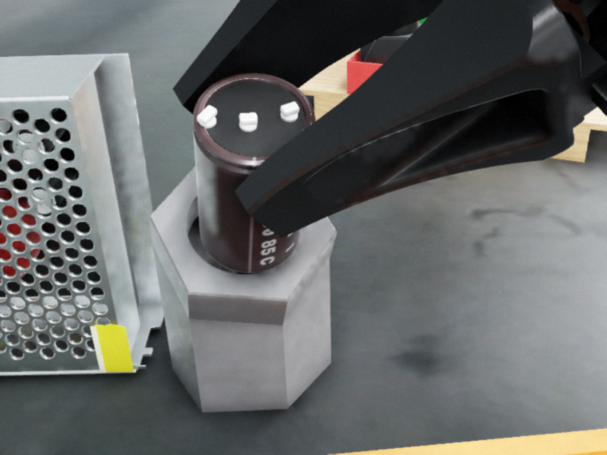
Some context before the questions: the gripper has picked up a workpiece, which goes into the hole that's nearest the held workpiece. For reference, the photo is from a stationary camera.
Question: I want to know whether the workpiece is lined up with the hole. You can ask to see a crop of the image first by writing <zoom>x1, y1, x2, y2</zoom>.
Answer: <zoom>90, 50, 430, 390</zoom>
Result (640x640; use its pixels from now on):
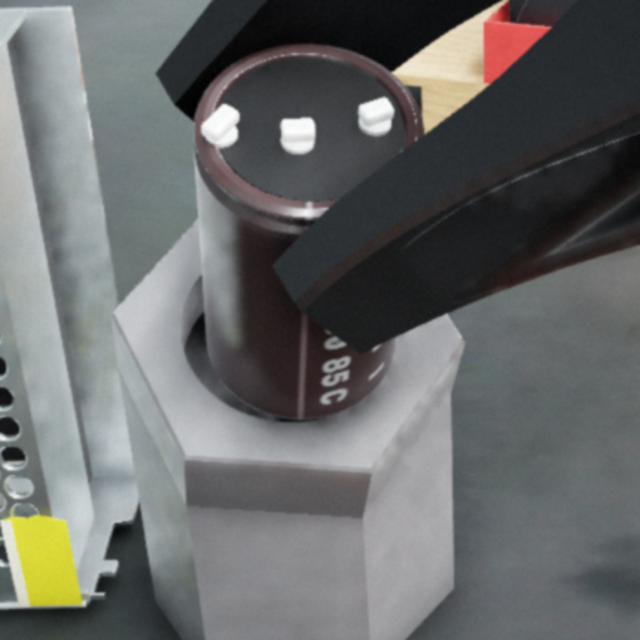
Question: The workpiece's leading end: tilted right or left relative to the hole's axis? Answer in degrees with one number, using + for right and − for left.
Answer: 1
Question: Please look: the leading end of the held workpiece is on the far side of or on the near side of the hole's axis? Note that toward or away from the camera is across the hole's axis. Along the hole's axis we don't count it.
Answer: Near side
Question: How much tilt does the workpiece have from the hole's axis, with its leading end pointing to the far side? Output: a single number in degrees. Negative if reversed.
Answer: -1
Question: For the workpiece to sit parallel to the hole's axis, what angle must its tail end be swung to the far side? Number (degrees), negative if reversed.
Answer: -1
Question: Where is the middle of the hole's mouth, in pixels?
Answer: (289,326)
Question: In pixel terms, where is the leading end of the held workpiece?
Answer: (301,342)
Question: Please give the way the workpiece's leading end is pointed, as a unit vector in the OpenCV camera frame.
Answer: [-0.08, 0.54, 0.84]
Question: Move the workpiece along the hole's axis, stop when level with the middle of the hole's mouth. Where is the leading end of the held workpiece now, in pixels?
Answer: (300,348)
